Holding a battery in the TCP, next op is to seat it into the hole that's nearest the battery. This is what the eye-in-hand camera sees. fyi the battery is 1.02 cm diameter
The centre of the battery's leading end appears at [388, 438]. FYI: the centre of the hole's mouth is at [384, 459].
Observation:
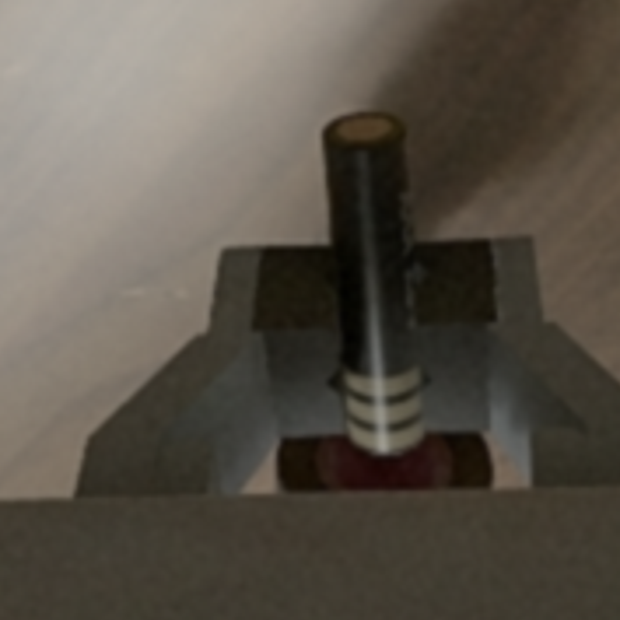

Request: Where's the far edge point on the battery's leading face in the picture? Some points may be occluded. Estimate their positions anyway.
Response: [390, 414]

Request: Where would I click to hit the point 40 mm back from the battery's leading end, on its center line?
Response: [366, 162]

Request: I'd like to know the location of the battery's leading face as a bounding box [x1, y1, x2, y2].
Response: [349, 414, 427, 463]

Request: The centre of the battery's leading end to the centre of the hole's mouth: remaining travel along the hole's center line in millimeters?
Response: 7.9 mm

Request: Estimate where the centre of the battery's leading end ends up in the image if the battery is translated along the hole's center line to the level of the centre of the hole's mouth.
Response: [385, 480]

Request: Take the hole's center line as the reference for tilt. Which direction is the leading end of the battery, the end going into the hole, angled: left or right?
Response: right

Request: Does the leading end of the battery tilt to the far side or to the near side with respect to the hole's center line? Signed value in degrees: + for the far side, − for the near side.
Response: -10

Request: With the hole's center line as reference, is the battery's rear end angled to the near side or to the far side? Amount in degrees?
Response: Far side, 10 deg

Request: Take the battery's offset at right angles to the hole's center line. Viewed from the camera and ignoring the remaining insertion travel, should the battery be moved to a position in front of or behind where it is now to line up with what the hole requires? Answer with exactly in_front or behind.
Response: behind

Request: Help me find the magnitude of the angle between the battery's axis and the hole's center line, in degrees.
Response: 12 deg
